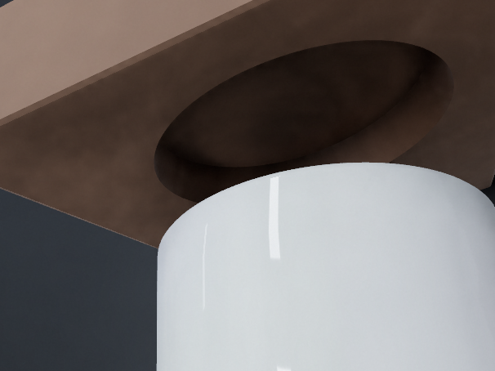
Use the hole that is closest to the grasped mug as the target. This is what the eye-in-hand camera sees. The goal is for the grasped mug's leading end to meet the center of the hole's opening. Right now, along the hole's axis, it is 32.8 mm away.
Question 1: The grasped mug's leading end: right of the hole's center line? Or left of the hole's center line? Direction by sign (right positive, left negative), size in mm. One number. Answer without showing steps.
-4.0
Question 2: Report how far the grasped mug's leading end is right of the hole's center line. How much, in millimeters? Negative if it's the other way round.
-4.0
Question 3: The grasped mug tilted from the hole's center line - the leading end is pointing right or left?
Right
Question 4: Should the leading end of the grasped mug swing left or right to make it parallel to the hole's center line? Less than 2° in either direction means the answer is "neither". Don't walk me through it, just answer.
Left
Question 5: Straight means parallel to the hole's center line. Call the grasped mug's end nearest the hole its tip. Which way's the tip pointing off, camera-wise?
Away from the camera.
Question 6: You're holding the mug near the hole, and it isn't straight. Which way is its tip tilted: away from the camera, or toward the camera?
away
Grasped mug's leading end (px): (321, 255)
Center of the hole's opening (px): (302, 144)
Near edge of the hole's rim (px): (278, 57)
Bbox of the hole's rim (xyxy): [153, 41, 453, 206]
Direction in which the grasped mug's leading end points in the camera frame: [-0.04, -0.83, 0.56]
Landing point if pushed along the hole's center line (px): (289, 147)
